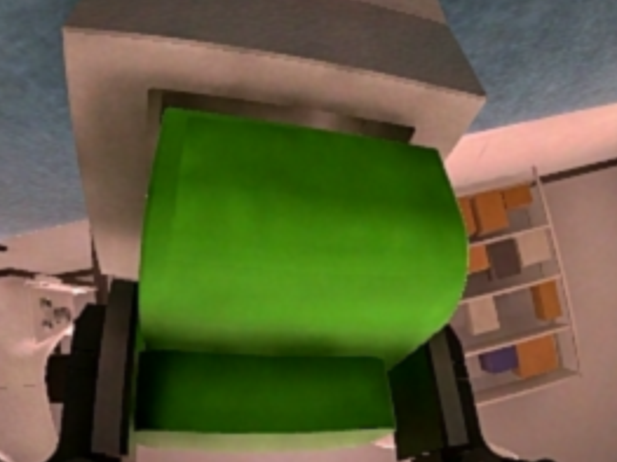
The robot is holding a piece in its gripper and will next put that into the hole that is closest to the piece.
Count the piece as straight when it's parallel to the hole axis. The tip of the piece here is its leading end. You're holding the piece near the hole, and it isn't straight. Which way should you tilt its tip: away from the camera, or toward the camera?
toward

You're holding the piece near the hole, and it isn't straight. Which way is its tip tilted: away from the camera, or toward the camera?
away

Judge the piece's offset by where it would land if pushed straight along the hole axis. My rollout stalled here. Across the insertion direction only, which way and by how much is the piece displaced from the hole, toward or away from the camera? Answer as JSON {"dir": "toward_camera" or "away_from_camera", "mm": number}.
{"dir": "toward_camera", "mm": 4}

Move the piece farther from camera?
Yes

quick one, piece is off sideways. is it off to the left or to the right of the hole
to the right

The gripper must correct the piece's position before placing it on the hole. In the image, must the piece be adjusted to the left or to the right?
To the left
